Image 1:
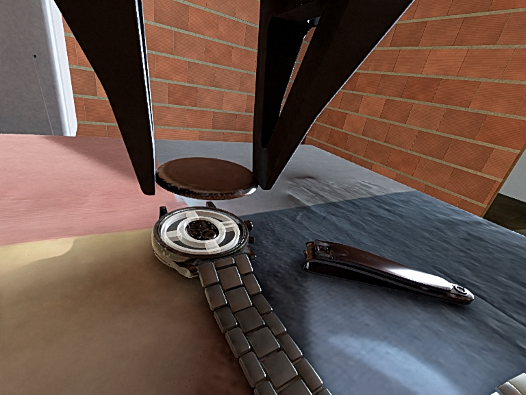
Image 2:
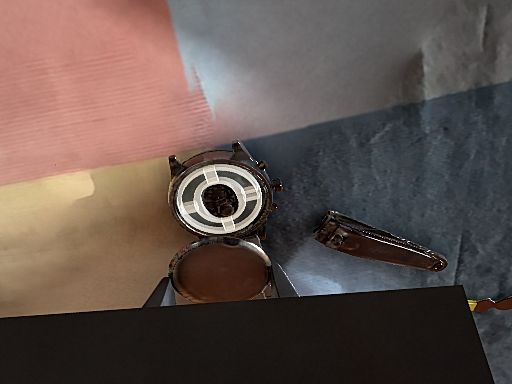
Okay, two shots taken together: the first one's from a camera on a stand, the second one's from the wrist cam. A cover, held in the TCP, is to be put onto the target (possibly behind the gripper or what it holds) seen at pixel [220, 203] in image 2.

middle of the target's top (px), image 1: [201, 227]
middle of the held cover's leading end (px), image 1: [208, 178]
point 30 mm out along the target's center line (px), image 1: [206, 168]
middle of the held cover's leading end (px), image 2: [220, 272]
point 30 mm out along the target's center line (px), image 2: [221, 253]
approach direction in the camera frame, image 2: [-0.08, -0.59, 0.80]
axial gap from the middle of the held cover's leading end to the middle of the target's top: 29.5 mm
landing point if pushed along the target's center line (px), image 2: [219, 221]
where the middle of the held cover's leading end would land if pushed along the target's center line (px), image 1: [203, 240]
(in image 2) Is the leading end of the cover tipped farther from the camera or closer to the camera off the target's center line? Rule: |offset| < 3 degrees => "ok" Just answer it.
ok
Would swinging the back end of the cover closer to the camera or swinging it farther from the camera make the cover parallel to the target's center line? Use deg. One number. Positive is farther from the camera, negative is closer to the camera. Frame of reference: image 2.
-1
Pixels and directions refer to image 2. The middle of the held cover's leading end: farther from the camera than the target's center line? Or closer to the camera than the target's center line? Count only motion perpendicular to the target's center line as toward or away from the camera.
farther
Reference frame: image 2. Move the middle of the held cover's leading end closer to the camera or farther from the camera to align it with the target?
closer
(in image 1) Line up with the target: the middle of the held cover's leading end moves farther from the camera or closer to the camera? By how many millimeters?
10.3 mm farther
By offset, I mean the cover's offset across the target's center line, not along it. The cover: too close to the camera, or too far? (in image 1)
Too close
